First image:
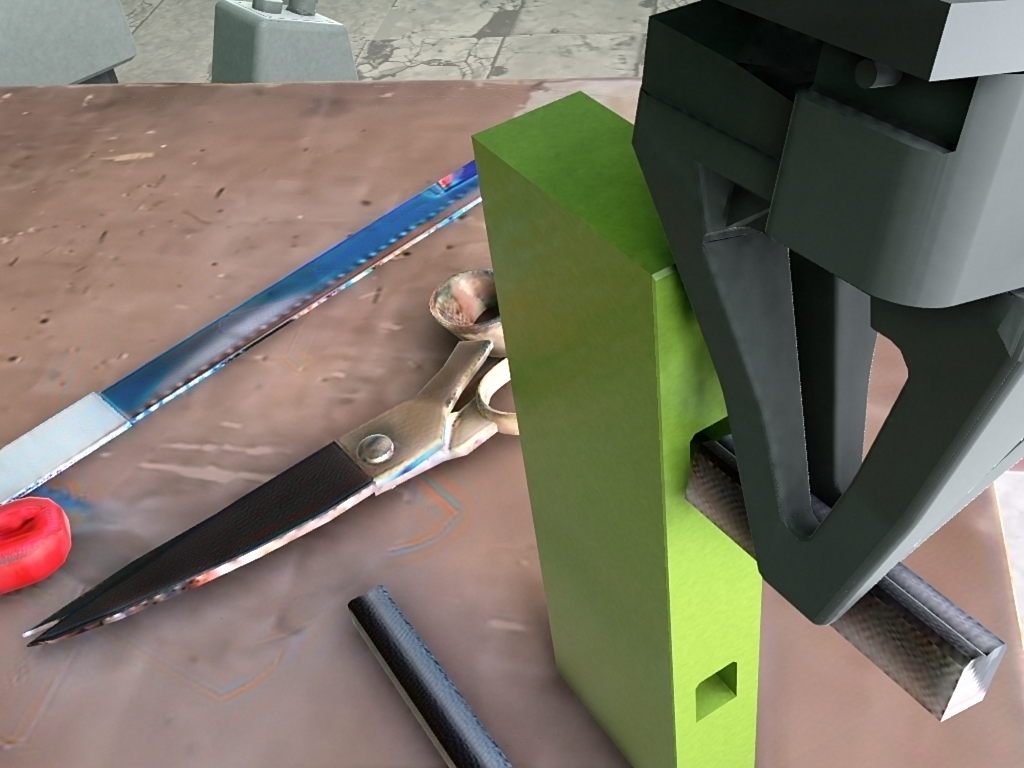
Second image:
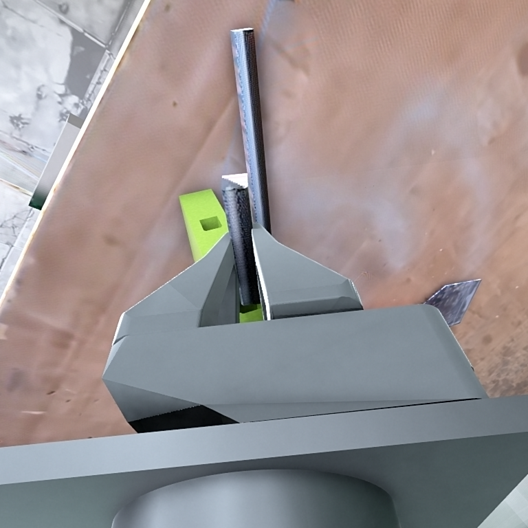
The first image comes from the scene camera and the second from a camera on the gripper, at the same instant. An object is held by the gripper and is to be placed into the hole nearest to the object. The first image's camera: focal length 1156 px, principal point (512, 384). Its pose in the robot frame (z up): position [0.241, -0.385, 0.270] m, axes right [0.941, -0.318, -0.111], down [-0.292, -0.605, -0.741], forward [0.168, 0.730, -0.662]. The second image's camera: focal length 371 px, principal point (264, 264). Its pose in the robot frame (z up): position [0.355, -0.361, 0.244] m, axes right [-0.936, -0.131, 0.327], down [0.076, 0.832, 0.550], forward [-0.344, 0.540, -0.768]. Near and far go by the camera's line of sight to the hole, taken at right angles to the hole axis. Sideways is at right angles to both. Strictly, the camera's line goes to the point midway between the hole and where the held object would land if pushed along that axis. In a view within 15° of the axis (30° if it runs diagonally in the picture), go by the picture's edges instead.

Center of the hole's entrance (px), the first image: (716, 451)
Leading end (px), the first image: (711, 465)
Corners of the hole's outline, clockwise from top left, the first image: (689, 436), (742, 407), (741, 466), (690, 494)
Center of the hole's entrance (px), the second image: (248, 300)
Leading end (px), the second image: (251, 295)
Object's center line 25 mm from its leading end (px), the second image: (244, 251)
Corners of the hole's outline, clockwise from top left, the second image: (231, 294), (254, 287), (265, 307), (240, 314)
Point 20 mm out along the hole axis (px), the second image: (243, 265)
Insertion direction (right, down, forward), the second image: [0.08, 0.79, 0.60]
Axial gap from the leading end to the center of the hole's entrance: 1.2 mm
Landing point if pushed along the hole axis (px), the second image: (251, 297)
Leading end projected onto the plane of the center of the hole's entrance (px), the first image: (706, 461)
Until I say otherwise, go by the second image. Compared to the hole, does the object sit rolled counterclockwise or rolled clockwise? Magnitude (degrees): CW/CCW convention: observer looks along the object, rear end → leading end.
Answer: 16 deg clockwise
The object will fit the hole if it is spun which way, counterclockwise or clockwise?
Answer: counterclockwise
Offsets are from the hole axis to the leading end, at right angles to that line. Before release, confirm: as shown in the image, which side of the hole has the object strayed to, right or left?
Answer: Right
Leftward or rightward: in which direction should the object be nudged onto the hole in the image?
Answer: Leftward
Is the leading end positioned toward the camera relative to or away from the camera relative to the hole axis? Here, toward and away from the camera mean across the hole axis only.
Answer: Away
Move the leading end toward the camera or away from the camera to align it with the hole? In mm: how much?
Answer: 1.5 mm toward
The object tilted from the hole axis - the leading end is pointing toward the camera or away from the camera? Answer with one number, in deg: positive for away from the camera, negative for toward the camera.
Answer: 1
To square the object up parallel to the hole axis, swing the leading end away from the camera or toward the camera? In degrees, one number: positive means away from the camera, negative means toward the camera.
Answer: -1
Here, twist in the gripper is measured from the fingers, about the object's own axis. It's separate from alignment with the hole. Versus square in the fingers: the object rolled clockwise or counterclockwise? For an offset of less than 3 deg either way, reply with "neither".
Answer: neither
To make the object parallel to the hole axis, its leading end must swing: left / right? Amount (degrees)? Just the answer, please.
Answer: 1 deg left
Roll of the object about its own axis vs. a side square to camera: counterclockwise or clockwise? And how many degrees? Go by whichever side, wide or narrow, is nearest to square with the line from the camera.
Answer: 4 deg clockwise
